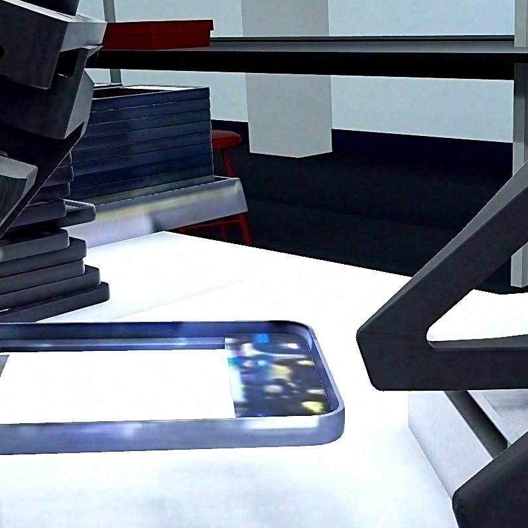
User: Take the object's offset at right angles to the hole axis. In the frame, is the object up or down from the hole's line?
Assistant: It's up from the line in the frame.

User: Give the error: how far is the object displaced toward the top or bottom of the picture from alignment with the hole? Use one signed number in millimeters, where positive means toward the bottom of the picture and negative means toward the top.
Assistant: -9 mm

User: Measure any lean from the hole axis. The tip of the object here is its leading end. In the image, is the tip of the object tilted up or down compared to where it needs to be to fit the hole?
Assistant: down

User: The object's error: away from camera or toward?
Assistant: Away from the camera.

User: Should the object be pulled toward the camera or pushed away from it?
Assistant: pulled

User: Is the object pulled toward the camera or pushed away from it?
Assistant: pushed
